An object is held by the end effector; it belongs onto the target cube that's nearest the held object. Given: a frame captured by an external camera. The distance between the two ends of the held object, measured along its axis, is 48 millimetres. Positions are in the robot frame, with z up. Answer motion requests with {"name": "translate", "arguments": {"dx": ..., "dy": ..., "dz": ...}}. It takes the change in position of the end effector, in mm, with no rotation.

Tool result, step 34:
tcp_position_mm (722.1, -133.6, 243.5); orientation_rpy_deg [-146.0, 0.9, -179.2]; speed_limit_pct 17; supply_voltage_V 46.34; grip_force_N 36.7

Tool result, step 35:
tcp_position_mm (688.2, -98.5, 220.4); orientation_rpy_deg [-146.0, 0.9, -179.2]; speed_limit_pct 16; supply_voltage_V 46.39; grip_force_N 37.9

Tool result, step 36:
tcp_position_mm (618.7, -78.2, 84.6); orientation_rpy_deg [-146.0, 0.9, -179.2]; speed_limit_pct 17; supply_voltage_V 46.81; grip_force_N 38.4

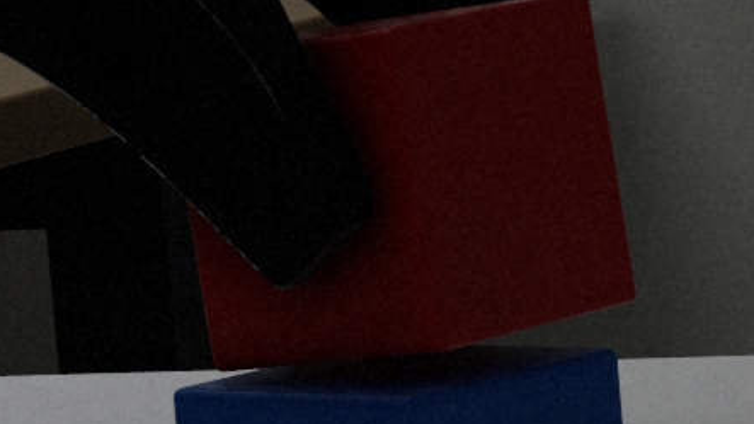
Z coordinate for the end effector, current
84.6 mm
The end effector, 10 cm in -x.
{"name": "translate", "arguments": {"dx": -100.0, "dy": 0.0, "dz": 0.0}}
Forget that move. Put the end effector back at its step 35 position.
{"name": "translate", "arguments": {"dx": 69.5, "dy": -20.3, "dz": 135.8}}
